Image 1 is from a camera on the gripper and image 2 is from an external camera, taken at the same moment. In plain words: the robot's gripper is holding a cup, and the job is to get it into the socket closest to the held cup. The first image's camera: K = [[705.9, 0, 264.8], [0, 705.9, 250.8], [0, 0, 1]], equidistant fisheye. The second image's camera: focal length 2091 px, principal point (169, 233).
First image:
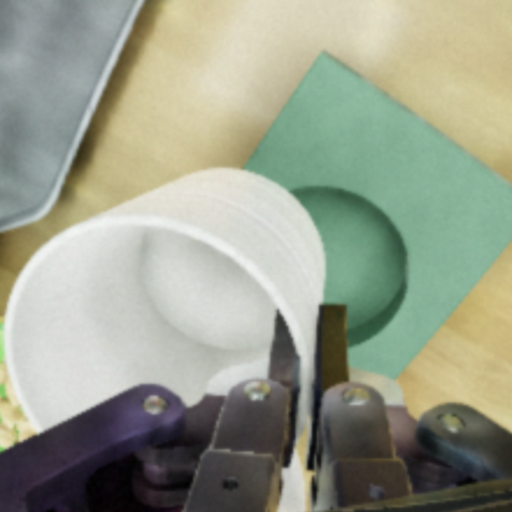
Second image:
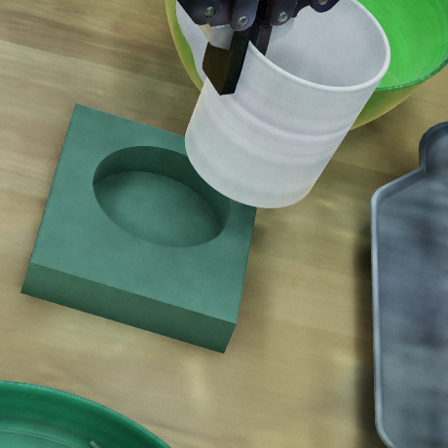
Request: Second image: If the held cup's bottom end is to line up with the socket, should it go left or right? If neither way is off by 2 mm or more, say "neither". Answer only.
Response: left
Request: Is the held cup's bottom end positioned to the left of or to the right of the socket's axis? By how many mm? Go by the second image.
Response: 32 mm right
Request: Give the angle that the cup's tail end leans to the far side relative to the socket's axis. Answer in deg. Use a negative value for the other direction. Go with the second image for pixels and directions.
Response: -1.2
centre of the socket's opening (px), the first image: (320, 272)
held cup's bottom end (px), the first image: (228, 263)
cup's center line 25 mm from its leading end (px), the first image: (210, 288)
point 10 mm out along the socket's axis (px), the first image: (318, 282)
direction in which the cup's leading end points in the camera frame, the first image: [0.16, -0.28, 0.94]
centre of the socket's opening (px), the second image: (162, 195)
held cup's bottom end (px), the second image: (249, 158)
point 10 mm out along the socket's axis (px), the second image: (167, 180)
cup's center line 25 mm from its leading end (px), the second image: (267, 121)
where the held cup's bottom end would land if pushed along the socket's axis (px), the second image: (227, 211)
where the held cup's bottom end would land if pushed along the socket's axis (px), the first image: (245, 230)
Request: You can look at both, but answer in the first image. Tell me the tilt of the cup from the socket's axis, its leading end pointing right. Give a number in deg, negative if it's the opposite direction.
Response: 2.6
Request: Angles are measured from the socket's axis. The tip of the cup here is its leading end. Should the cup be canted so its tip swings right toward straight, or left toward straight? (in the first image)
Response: Left
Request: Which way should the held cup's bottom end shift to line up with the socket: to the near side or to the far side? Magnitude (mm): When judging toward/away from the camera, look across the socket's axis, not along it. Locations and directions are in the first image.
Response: 7 mm to the far side
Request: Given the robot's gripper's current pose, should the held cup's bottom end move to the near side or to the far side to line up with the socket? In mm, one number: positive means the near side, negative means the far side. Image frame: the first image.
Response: -7
